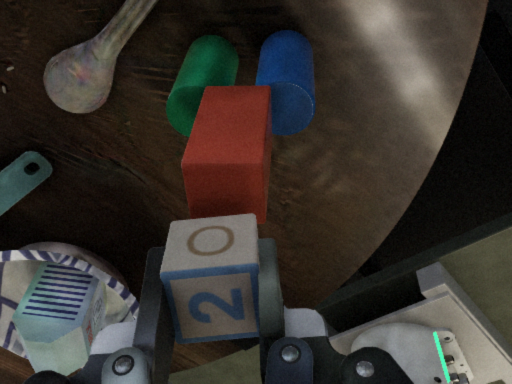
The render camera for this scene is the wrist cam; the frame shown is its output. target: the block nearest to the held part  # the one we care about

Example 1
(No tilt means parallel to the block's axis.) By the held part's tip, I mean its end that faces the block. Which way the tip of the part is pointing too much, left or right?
It points too much to the left.
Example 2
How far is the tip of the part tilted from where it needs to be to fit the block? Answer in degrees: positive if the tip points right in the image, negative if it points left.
-4.0°
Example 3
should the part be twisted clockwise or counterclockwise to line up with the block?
clockwise
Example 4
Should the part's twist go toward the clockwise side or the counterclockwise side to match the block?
clockwise
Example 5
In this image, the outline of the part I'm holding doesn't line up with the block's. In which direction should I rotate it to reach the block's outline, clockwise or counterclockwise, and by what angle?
Clockwise, 2.9°.
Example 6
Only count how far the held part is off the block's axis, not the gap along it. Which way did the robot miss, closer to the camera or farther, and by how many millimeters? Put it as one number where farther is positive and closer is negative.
+16 mm
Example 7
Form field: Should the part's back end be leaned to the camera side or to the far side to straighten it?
The back end should be leaned 11.5° to the far side.
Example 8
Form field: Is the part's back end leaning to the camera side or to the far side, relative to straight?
The back end leans 11.5° to the camera side.
